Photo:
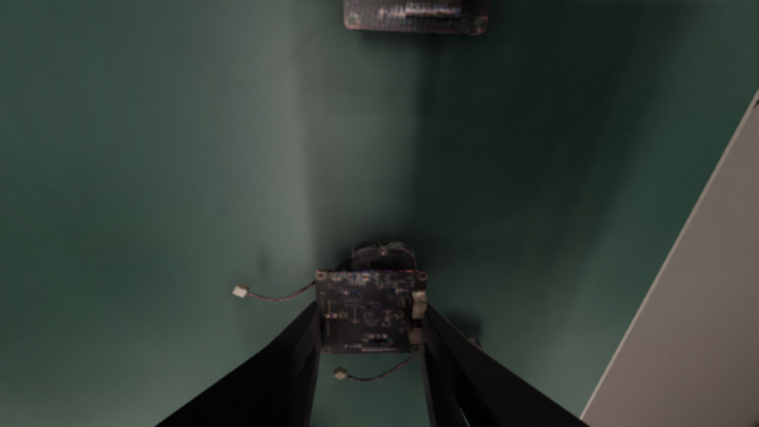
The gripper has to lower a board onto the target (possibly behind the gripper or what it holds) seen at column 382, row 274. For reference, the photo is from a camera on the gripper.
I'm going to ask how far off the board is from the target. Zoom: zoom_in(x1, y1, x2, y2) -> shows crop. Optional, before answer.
zoom_in(280, 190, 460, 370)
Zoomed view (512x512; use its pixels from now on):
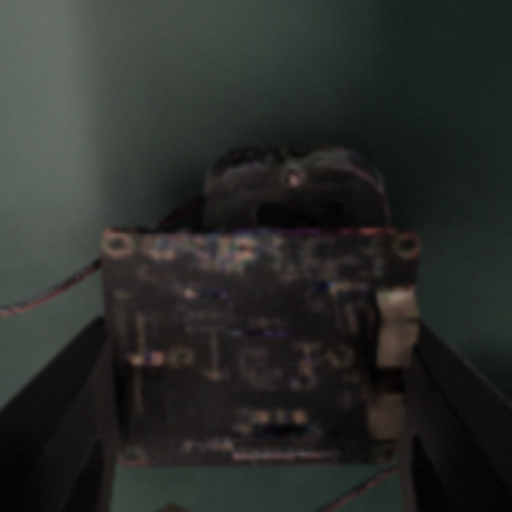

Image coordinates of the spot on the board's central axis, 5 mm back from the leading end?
[258, 377]

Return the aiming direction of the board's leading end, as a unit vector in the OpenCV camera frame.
[-0.04, -0.39, 0.92]

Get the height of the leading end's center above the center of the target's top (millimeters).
11

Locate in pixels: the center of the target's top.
[293, 241]

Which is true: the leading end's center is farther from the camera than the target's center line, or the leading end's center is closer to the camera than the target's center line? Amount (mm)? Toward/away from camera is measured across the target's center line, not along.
8 mm farther

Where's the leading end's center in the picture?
[258, 347]

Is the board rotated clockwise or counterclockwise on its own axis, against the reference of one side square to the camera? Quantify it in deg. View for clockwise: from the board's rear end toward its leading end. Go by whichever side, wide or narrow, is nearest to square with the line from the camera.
1° clockwise

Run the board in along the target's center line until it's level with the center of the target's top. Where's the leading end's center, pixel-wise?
[258, 289]

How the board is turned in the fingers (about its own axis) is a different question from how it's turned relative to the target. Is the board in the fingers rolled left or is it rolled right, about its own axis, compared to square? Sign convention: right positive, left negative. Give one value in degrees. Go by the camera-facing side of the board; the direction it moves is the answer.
1
